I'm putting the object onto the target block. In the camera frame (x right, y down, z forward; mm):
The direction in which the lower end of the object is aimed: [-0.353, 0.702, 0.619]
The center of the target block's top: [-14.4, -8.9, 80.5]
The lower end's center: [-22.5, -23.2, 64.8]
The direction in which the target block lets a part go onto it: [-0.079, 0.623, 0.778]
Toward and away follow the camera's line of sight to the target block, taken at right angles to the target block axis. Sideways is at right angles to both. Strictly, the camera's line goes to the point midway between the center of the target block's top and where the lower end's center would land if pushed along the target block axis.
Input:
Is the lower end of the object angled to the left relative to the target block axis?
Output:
yes
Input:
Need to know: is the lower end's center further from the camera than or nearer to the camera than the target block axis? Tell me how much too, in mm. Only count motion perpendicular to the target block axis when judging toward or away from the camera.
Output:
further, 3.8 mm
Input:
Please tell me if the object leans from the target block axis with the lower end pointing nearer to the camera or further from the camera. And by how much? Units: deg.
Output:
nearer, 5.2 deg
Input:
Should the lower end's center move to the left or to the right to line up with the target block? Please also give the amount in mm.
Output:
right, 9.1 mm
